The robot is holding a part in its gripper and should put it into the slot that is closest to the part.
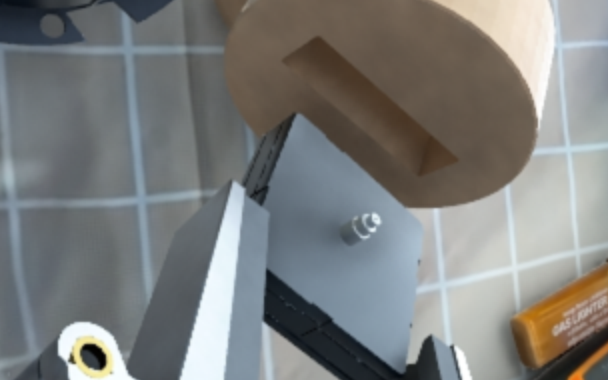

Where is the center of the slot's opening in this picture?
[372, 111]

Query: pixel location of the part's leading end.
[346, 179]

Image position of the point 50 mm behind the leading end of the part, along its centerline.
[311, 310]

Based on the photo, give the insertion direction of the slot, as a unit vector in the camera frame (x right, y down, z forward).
[0.31, -0.73, 0.61]

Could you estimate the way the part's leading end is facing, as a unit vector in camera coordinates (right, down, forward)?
[0.19, -0.60, 0.78]

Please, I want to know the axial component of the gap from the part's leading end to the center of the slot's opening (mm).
14.4 mm

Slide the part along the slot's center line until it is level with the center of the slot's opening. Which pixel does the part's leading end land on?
[359, 144]

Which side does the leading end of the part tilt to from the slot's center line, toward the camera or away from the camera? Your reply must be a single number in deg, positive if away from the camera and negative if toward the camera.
14

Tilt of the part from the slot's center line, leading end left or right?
left

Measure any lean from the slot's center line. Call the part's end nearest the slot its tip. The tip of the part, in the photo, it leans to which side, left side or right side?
left

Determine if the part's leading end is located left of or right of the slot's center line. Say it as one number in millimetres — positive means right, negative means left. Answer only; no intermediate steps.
0.0

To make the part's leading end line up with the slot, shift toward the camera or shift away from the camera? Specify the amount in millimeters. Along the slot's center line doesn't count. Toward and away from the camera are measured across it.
toward, 17.0 mm
